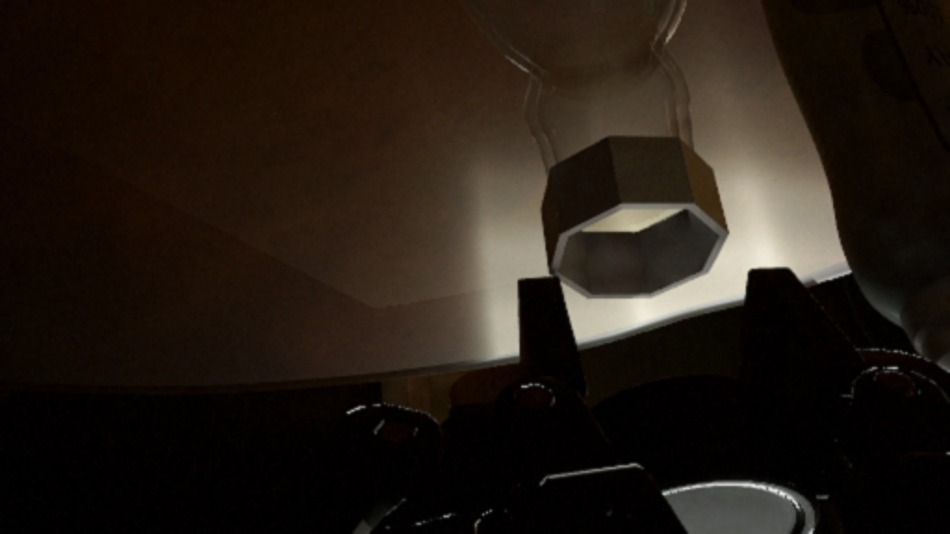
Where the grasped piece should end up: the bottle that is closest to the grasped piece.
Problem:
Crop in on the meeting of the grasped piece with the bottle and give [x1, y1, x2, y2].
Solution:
[410, 44, 900, 534]
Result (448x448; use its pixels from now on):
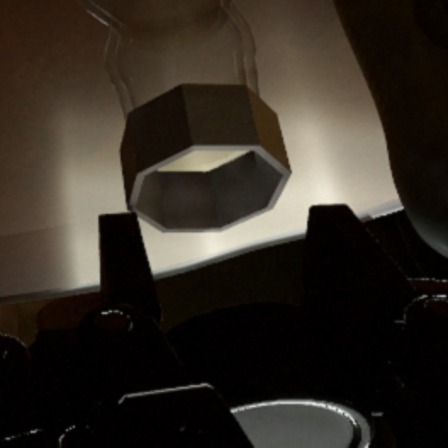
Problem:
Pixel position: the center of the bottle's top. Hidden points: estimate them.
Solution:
(208, 191)
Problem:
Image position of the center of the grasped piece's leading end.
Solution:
(241, 358)
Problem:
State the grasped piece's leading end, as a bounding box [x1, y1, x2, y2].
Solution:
[139, 298, 344, 409]
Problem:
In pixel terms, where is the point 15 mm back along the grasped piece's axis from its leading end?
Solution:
(259, 439)
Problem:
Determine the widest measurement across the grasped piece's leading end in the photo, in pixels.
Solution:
208 px
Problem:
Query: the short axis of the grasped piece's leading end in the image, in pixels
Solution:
106 px
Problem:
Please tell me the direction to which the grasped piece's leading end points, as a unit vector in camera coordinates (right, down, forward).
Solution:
[-0.06, -0.75, 0.66]
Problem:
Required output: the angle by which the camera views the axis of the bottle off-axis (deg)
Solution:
57°
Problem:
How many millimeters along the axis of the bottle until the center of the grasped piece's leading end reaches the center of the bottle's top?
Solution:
29.8 mm
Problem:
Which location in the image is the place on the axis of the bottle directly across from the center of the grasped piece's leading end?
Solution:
(236, 342)
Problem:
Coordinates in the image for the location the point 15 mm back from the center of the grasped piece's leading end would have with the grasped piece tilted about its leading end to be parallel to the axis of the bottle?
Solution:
(257, 445)
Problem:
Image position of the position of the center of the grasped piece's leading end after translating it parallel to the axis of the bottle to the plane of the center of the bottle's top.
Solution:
(213, 212)
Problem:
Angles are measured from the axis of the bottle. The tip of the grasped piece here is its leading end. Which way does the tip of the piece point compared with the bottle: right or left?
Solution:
Left
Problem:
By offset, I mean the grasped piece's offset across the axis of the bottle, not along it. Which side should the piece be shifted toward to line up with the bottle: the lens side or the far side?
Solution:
the lens side
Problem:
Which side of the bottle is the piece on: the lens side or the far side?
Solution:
the far side
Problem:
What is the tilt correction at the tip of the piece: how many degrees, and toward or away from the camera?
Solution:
8° toward the camera
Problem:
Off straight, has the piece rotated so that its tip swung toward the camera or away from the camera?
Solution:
Away from the camera
